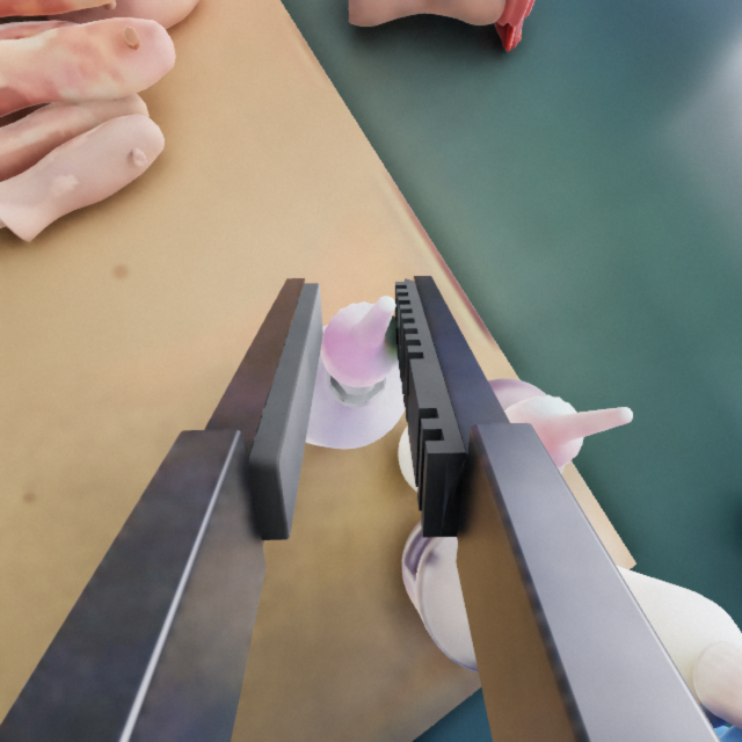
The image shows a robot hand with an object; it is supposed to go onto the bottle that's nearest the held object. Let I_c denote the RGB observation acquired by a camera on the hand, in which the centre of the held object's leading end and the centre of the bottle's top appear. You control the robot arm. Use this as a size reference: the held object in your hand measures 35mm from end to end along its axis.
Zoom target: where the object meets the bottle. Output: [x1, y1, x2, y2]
[240, 240, 430, 430]
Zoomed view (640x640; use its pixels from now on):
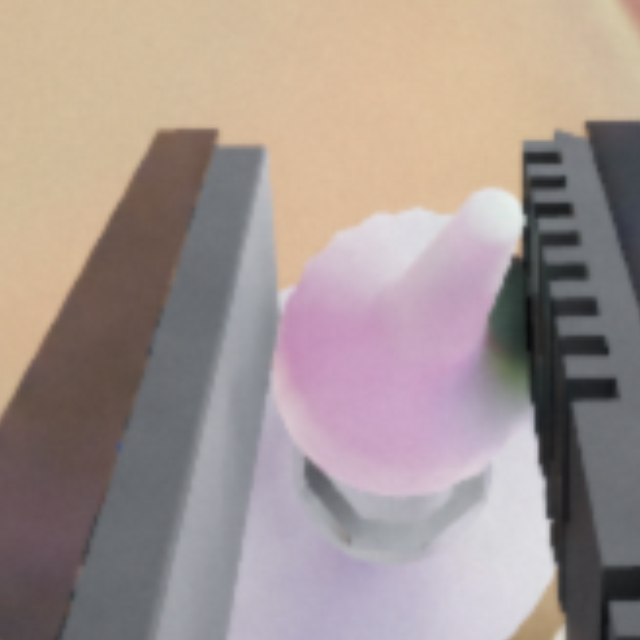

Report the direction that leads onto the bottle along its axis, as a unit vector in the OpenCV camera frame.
[-0.11, 0.15, 0.98]

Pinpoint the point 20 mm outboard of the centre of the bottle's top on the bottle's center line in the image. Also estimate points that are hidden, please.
(426, 397)

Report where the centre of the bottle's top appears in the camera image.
(396, 452)

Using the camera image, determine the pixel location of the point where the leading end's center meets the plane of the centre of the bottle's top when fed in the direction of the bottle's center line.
(394, 379)

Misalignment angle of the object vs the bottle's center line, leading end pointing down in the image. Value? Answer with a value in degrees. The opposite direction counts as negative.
0.3

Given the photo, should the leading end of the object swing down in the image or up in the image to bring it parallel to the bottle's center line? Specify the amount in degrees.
Up, 0.3°

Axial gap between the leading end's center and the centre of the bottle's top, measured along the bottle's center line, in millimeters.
Unclear when looking along the axis: about 0 to 9 mm. A side view would settle it.

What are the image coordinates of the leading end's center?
(396, 372)

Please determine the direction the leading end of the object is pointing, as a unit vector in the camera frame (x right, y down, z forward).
[-0.14, 0.16, 0.98]

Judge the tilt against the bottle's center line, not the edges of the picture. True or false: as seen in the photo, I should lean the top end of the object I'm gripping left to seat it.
True

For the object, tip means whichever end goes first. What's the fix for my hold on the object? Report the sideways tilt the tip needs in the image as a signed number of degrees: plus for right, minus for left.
1.5°

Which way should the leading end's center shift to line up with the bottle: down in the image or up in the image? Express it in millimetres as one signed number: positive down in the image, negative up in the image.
4.9

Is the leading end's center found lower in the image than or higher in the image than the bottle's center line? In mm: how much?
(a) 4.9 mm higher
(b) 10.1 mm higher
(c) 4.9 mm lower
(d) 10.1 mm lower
a

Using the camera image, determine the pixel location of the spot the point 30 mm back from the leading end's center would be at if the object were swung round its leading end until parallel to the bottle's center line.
(450, 246)
